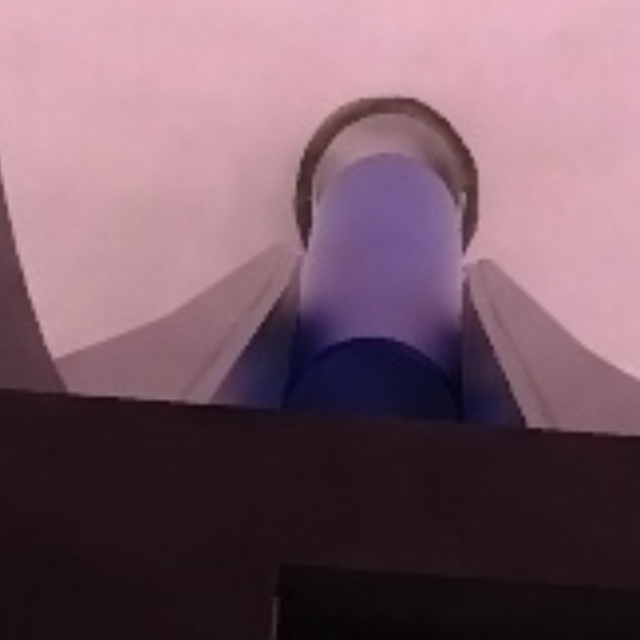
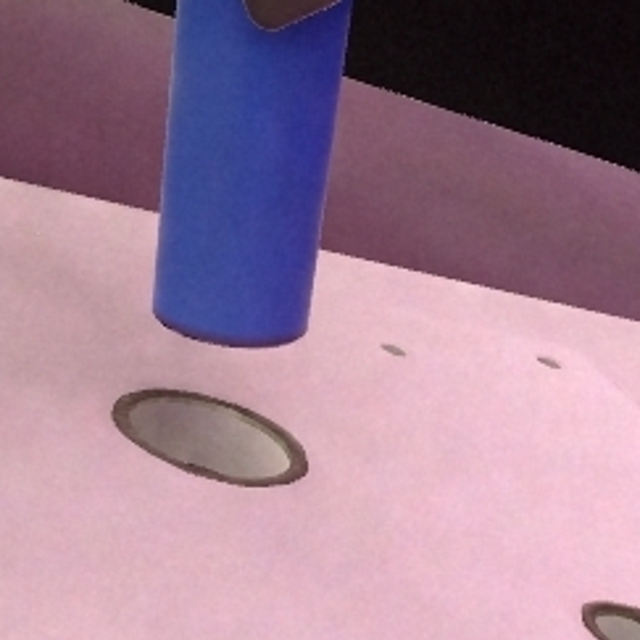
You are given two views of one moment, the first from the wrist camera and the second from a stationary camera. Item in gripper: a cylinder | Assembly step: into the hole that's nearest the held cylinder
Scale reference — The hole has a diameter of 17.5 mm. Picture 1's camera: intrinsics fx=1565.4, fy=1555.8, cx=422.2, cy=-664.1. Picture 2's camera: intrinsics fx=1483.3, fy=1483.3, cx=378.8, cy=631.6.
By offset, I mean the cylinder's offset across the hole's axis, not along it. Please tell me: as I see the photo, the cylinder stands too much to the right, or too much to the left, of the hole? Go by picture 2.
Too much to the left

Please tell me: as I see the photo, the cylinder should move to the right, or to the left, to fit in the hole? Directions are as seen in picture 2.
To the right

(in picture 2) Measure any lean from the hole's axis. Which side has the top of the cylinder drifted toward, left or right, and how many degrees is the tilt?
Left, 10°

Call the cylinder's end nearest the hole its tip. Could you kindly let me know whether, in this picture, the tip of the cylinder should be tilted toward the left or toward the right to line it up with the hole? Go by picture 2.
The tip should be tilted toward the left.

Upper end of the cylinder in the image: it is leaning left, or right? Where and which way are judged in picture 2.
left
